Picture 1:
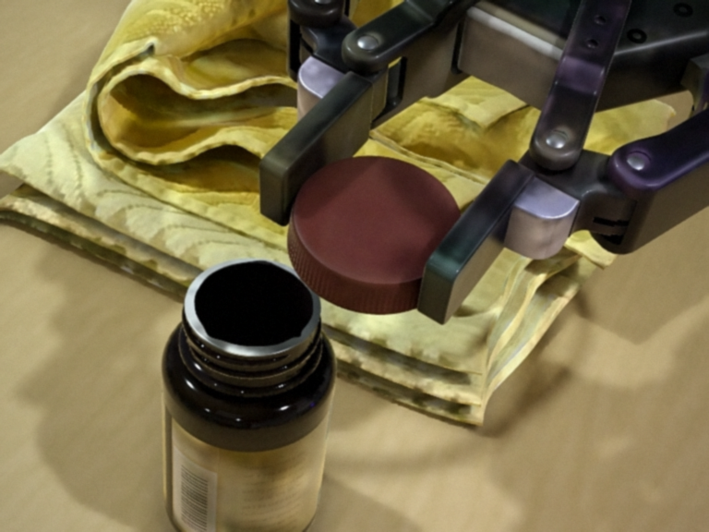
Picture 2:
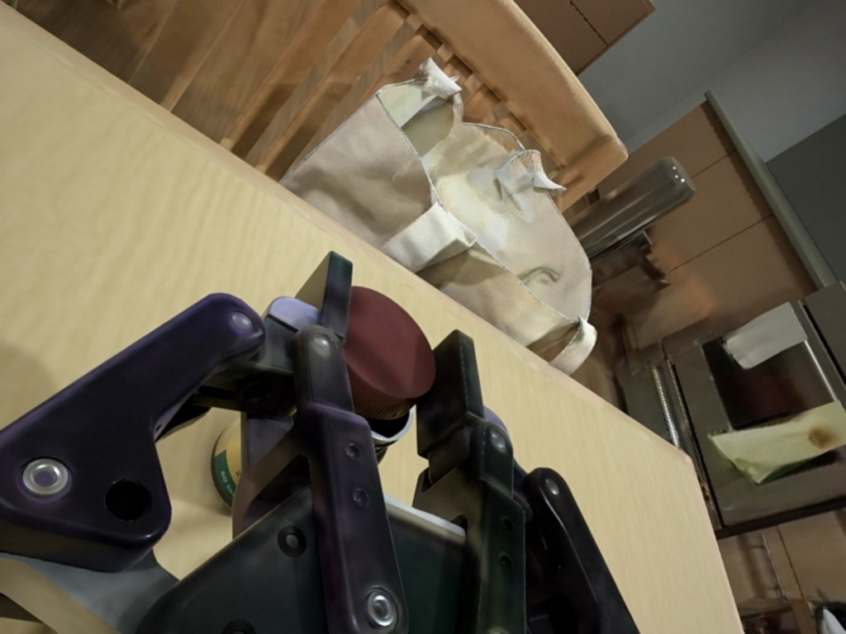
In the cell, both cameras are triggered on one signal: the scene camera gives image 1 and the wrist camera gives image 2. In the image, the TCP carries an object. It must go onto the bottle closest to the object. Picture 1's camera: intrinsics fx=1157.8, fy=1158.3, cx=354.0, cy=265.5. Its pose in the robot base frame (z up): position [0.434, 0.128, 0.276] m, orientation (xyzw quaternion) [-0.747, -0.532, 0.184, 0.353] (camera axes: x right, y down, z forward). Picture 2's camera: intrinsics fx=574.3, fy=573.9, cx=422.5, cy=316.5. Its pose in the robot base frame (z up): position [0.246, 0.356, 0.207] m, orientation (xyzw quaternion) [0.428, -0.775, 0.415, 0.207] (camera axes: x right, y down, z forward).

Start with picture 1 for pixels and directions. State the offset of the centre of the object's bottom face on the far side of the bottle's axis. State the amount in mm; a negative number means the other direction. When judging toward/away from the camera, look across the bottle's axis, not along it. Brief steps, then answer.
Picture 1: leading end at [373, 245], bottle at [253, 303]
Picture 2: leading end at [363, 359], bottle at [378, 394]
Let g be the gap along the axis, d the offset away from picture 1's camera, and s the offset to the right in picture 1
s ≈ 28.1 mm
In picture 1 it looks 15.6 mm out along the axis: 0.7 g + 0.71 d - 0.05 s = 15.6
In picture 2 it looks 1.5 mm out along the axis: 0.74 g - 0.25 d - 0.63 s = 1.5
Solving: g = 25.5 mm, d = -1.2 mm
Final answer: -1.2
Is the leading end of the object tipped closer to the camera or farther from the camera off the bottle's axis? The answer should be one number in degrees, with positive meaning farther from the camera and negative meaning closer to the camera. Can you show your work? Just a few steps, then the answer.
Leading end at [373, 245]
10 mm back along its center line: [377, 218]
If it were straight, that would be at [378, 214]
The difference has a component of 3.8 px closer to the camera
At about 2.78 px/mm, that's 3.8 / 2.78 = 1.4 mm
Its back end leans asin(1.4 / 10) = 8° that way, so its leading end points farther from the camera
Final answer: 8
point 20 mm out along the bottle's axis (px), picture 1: [256, 246]
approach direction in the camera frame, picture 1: [-0.10, 0.72, 0.68]
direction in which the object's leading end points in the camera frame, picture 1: [-0.09, 0.62, 0.78]
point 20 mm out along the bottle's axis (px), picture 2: [415, 371]
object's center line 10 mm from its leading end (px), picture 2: [382, 340]
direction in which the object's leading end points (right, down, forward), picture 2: [-0.63, 0.58, 0.51]
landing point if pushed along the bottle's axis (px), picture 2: [315, 392]
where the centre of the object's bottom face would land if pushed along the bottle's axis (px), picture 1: [362, 319]
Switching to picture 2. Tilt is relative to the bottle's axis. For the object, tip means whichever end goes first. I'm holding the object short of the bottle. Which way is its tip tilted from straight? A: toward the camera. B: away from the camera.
A
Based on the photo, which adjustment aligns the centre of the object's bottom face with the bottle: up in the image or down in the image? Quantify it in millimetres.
down, 12.6 mm
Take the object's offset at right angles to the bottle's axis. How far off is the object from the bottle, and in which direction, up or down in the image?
12.6 mm up
